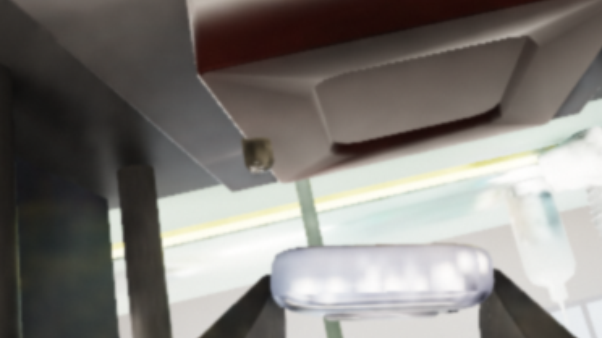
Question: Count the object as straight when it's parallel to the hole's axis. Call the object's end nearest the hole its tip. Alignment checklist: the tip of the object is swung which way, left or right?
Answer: right
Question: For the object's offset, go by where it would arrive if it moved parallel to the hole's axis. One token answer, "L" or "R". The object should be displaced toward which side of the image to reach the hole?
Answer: R
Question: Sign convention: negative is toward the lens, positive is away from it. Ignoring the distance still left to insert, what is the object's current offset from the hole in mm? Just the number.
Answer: -8
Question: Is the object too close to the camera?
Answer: Yes.
